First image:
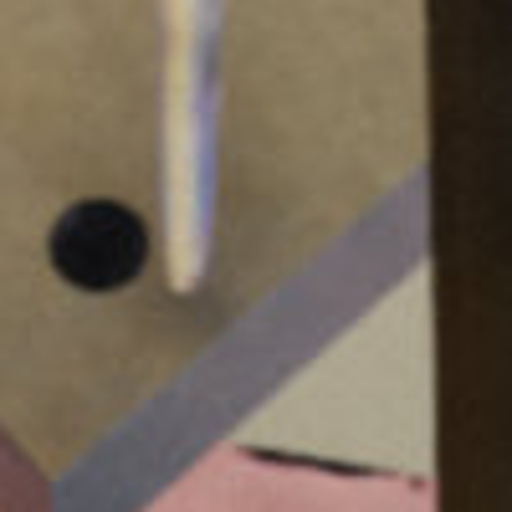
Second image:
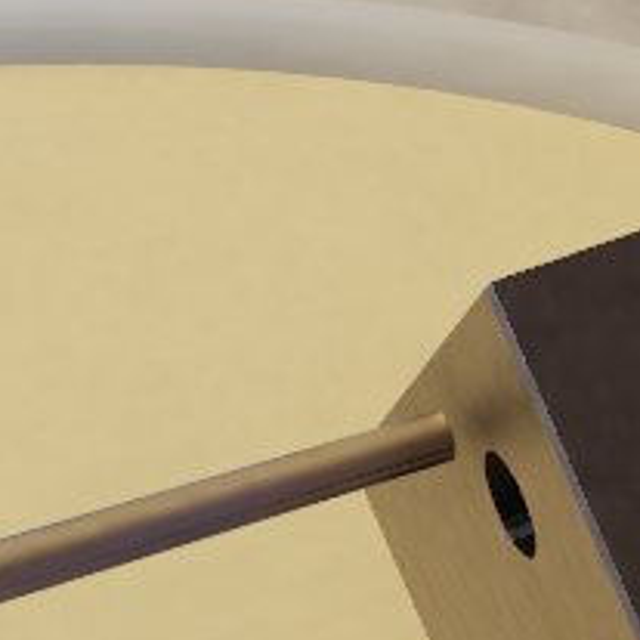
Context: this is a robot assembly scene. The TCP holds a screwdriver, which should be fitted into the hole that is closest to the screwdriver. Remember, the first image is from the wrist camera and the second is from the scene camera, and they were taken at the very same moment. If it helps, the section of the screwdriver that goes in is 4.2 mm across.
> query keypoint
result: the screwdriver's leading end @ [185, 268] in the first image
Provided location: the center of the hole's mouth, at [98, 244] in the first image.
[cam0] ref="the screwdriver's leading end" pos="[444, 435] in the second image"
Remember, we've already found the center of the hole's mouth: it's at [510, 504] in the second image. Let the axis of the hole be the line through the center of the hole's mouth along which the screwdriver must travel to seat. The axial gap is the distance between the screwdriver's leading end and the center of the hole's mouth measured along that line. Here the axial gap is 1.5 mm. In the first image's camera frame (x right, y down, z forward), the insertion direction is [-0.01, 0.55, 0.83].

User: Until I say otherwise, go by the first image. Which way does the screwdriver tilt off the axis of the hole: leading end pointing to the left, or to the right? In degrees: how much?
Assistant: right, 1°
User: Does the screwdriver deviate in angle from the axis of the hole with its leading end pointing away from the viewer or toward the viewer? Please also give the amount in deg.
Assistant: away, 5°
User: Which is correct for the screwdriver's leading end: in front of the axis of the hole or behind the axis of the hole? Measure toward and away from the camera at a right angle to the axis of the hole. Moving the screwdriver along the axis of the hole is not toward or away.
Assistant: in front
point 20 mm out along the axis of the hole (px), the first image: [95, 138]
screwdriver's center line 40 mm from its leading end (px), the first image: [187, 77]
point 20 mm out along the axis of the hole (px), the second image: [255, 602]
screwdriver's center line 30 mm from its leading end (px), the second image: [50, 555]
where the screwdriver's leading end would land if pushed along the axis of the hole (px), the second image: [463, 428]
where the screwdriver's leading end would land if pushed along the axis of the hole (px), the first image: [185, 275]
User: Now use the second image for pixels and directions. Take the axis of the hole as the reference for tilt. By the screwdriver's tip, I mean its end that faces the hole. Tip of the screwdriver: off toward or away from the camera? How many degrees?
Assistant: Away, 3°
